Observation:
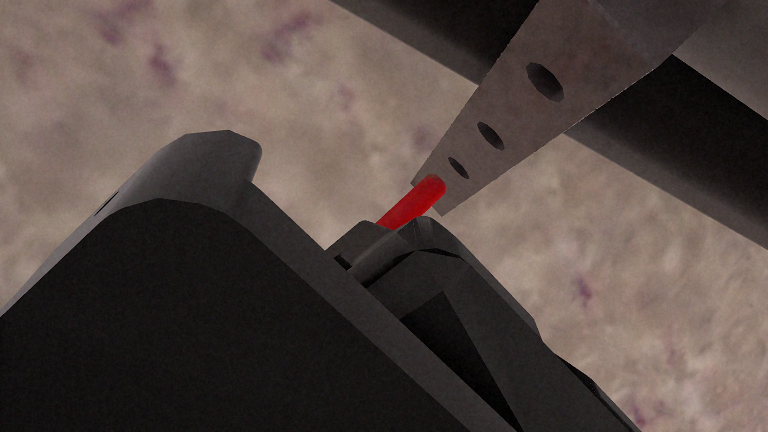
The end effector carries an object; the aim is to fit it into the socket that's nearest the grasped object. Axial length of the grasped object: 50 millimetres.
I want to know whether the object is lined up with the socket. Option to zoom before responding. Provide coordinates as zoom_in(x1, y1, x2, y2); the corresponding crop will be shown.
zoom_in(310, 70, 510, 270)
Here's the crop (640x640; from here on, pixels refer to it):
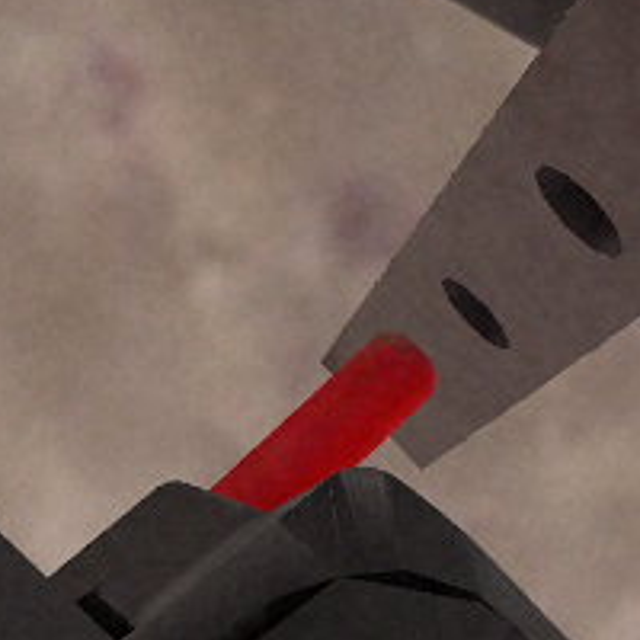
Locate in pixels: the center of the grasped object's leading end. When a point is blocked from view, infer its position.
x=420, y=351
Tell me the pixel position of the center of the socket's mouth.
x=578, y=211
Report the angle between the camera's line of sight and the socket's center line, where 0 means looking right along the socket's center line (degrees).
71°
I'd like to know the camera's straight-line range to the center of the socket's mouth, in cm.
16.5 cm
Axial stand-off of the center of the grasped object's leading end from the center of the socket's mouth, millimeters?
17 mm
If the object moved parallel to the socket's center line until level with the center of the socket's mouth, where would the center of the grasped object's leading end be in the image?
x=581, y=201
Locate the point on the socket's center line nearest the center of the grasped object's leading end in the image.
x=418, y=359
